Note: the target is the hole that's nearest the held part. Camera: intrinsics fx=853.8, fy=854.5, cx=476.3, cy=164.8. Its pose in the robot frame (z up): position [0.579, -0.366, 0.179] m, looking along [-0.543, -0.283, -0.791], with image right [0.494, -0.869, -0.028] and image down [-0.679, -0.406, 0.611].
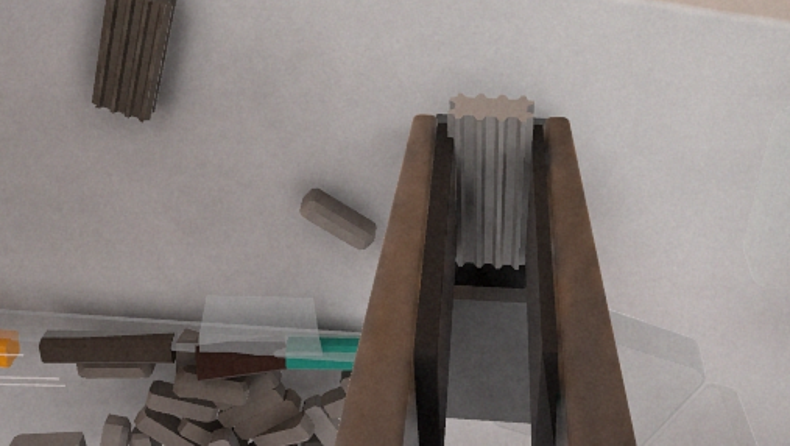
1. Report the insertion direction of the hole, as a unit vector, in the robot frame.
[-0.86, -0.50, 0.00]

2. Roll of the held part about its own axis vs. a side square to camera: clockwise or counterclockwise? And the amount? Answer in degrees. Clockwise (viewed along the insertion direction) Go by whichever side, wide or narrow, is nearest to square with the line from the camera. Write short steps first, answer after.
Across its leading end, its midline runs from x=452, y=252 to x=525, y=256
Square to the camera, that would run from x=452, y=253 to x=525, y=254
So it's rolled about 3° clockwise
Answer: Clockwise, 3 degrees

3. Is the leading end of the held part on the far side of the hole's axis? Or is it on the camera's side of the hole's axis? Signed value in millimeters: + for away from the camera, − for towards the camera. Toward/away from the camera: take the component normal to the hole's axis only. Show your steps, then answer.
Leading end at x=488, y=254, hole at x=489, y=269
Gap along the axis ≈ 7.3 mm
Pushed straight in, it lands at x=488, y=281
Its miss has a component of 12.2 px towards the camera
Scale that way ≈ 3.57 px/mm
Offset = 12.2 / 3.57 = 3.4 mm
Answer: -3.4

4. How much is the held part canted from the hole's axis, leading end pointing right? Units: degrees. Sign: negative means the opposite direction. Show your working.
Leading end at x=488, y=254
30 mm back along its center line: x=490, y=135
If it were straight, that would be at x=488, y=126
The difference has a component of 2.3 px right
At about 5.87 px/mm, that's 2.3 / 5.87 = 0.4 mm
Its back end leans asin(0.4 / 30) = 1° that way, so its leading end points left
Answer: -1

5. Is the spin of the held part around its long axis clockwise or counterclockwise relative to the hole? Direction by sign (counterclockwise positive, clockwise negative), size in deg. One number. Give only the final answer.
1

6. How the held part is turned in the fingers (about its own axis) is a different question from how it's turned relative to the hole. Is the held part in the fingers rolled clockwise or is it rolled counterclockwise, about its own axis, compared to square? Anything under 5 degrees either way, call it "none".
none

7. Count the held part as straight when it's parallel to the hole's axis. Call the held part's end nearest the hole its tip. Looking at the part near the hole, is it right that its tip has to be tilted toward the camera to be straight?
Yes

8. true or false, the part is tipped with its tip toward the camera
false

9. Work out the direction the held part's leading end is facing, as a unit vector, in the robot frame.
[-0.87, -0.49, -0.08]

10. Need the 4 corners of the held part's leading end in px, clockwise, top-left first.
x=454, y=239, x=526, y=243, x=524, y=270, x=450, y=265

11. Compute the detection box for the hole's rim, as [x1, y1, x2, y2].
[444, 249, 533, 289]

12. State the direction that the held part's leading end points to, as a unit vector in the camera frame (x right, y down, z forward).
[0.00, 0.74, 0.67]

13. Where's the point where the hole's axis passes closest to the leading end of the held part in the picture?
x=489, y=242
